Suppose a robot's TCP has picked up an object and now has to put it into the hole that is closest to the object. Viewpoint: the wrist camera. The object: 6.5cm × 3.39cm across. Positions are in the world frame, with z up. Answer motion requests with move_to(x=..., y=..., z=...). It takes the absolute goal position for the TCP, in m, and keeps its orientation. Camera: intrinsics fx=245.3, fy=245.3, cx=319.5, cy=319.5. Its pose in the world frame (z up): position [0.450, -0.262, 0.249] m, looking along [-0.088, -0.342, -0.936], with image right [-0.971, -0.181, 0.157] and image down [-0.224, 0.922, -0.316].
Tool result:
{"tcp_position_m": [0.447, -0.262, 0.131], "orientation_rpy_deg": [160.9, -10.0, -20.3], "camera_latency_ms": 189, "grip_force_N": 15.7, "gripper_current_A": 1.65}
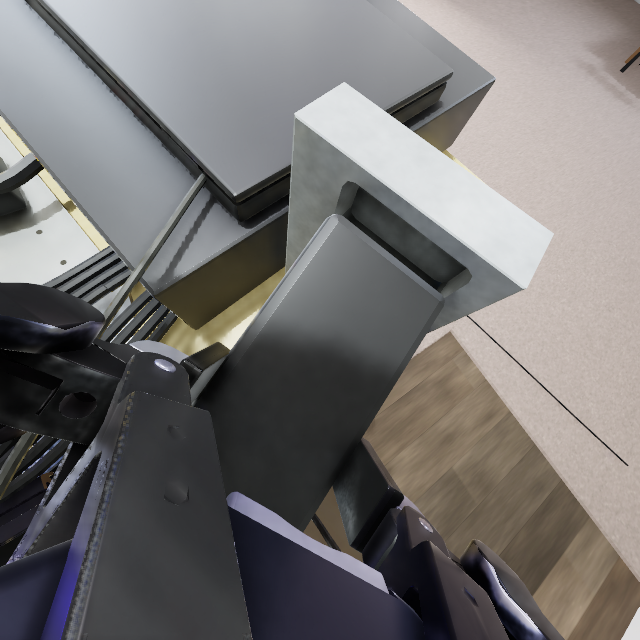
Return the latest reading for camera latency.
189 ms
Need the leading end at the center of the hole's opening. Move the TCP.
move_to(x=0.444, y=-0.268, z=0.134)
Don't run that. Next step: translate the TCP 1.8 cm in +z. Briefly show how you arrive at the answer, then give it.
Now at [0.447, -0.262, 0.131]
Move by [0.000, 0.000, 0.018]
x: 0.447 + 0.000 = 0.447
y: -0.262 + 0.000 = -0.262
z: 0.131 + 0.018 = 0.149
Answer: move_to(x=0.447, y=-0.262, z=0.149)
